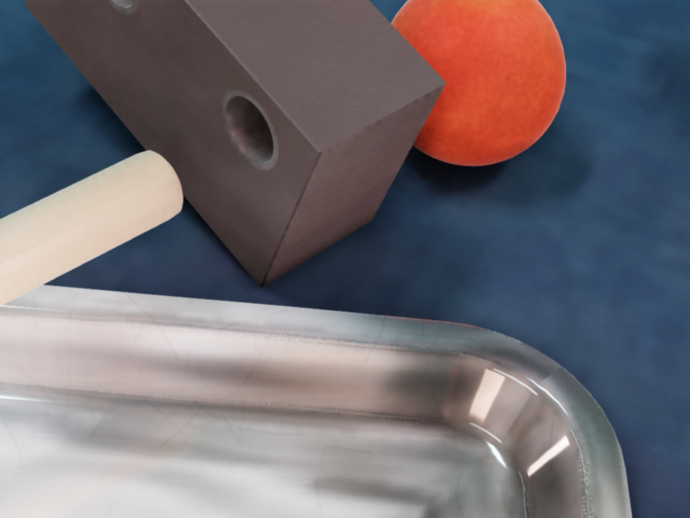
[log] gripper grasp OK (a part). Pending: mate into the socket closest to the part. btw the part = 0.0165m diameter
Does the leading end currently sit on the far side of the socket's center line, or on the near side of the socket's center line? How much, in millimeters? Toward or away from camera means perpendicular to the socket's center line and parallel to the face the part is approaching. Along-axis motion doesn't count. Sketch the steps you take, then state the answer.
Leading end at [170, 178], socket at [249, 129]
Gap along the axis ≈ 23.8 mm
Pushed straight in, it lands at [249, 136]
Its miss has a component of 2.7 px to the far side
Scale that way ≈ 2.12 px/mm
Offset = 2.7 / 2.12 = 1.3 mm
Final answer: Far side, 1.3 mm
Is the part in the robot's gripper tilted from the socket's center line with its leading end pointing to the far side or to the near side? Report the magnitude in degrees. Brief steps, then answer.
If it were straight, the part would be seen about 64° from end-on
It's seen about 70° from end-on
Its tail end leans 70 - 64 = 6° to the far side, so its leading end points to the near side
Final answer: Near side, 6 degrees
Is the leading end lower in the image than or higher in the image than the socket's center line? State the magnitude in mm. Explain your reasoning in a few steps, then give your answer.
Leading end at [170, 178], socket at [249, 129]
Gap along the axis ≈ 23.8 mm
Pushed straight in, it lands at [249, 136]
Its miss has a component of 6.0 px toward the bottom of the picture
Scale that way ≈ 4.23 px/mm
Offset = 6.0 / 4.23 = 1.4 mm
Final answer: Lower, 1.4 mm
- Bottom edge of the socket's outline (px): [266, 162]
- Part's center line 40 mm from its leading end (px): [12, 256]
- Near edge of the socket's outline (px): [266, 121]
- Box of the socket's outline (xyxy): [225, 95, 273, 163]
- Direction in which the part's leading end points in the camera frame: [0.79, -0.45, 0.43]
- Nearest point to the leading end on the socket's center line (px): [169, 171]
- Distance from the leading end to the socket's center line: 1.9 mm
